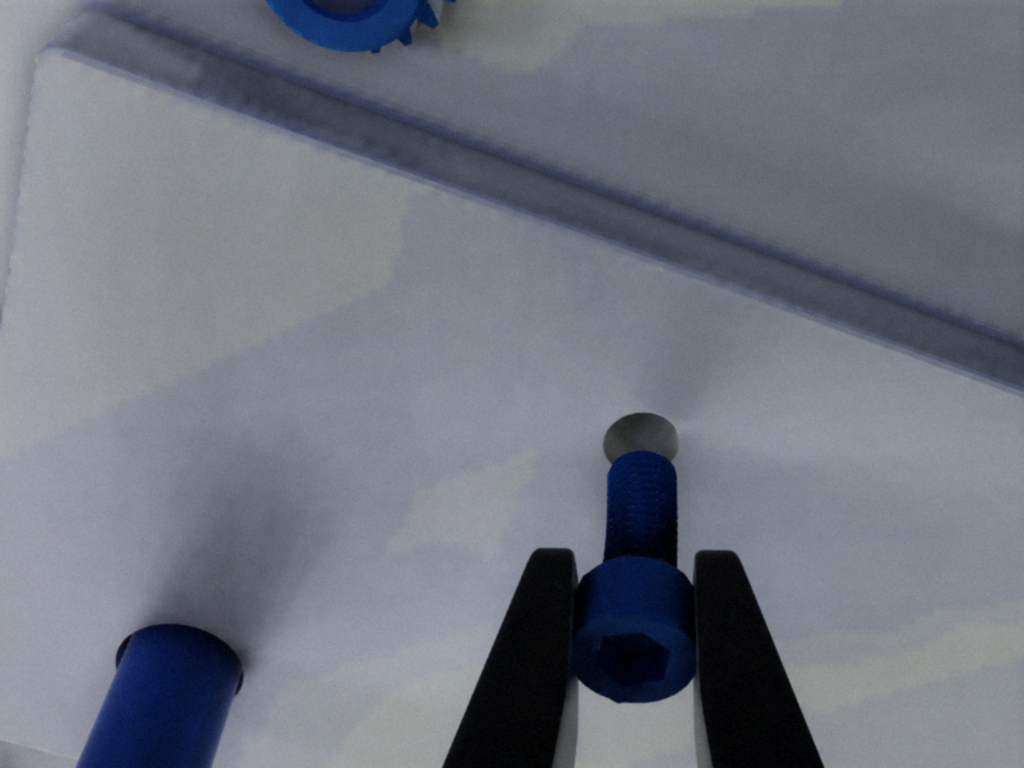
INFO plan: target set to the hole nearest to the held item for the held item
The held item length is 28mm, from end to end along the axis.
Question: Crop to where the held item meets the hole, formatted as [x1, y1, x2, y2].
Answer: [450, 220, 850, 620]
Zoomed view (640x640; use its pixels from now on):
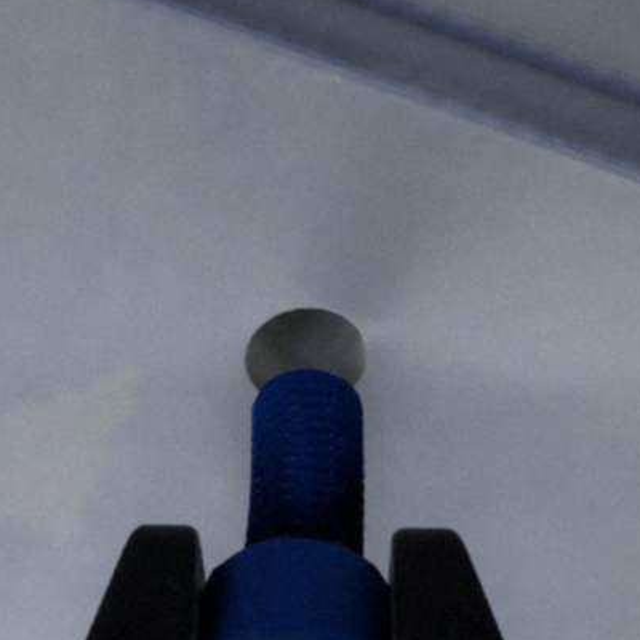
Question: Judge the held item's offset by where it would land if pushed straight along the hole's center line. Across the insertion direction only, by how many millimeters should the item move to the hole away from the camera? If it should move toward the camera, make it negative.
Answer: +0.7 mm
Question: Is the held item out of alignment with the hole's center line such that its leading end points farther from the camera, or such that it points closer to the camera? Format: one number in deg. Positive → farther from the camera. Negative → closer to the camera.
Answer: -1
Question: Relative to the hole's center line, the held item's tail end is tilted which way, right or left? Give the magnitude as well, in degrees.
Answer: 6 degrees left
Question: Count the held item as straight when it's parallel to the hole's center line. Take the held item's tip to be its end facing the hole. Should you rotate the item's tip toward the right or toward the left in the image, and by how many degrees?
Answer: Toward the left, 6°
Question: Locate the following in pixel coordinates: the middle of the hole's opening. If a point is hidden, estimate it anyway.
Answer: (306, 358)
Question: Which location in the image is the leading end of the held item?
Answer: (307, 407)
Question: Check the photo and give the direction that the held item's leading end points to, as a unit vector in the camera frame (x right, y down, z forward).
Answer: [0.12, -0.56, 0.82]
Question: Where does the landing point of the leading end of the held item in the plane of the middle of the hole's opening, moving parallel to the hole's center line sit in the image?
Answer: (301, 351)
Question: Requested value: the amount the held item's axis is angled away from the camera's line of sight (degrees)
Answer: 38
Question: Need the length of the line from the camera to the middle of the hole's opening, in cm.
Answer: 14.2 cm
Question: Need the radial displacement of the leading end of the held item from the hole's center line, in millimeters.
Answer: 0.8
